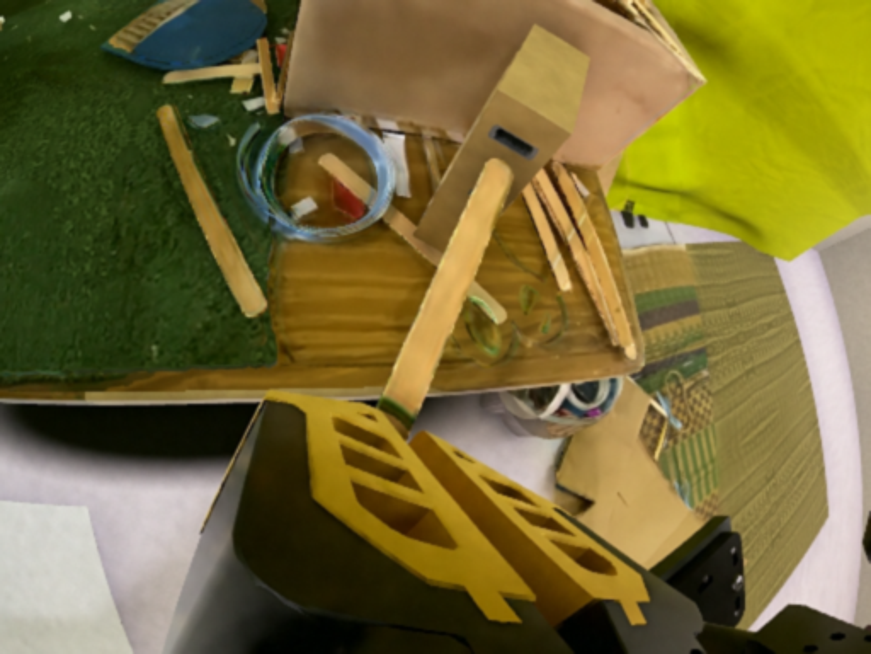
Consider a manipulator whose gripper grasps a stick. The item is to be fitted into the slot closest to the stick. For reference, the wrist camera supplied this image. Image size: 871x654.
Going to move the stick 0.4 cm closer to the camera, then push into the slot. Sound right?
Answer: No. Tilt the stick's back end 6.1 degrees closer to the camera, pivoting on its leading end. Roll it 8.9 degrees counterclockwise, as seen from its back end. Then make that move, and slide it straight in.

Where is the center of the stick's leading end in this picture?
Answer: [503, 162]

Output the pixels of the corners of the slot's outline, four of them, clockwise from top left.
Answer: [498, 127], [535, 148], [527, 157], [491, 137]

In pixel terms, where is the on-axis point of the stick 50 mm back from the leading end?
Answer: [442, 304]

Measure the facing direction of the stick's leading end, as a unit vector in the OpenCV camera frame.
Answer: [0.37, -0.88, 0.31]

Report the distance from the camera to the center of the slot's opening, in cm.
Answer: 13.1 cm

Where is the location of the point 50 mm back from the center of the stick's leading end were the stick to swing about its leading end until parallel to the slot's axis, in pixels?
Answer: [447, 296]

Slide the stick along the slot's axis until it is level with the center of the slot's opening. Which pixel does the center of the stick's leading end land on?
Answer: [507, 152]
